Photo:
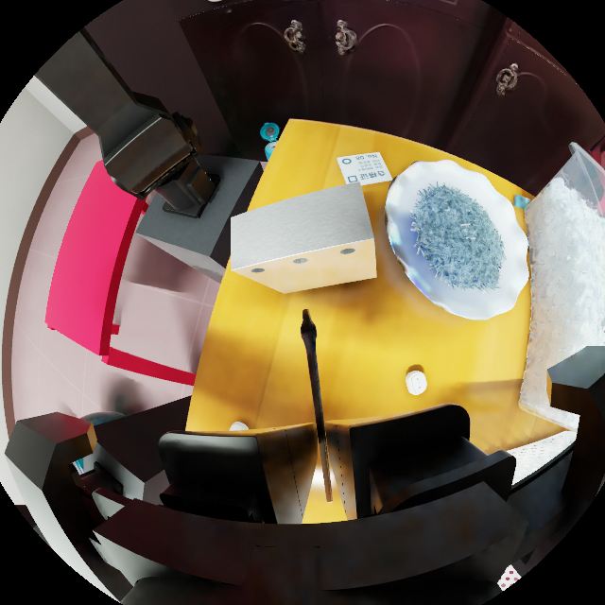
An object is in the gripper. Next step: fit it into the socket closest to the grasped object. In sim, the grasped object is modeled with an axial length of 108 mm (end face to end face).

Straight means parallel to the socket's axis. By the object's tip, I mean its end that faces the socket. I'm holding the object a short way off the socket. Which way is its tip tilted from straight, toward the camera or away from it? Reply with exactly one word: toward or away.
away
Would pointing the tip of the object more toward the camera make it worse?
No
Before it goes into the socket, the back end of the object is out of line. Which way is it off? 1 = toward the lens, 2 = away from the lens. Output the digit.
1
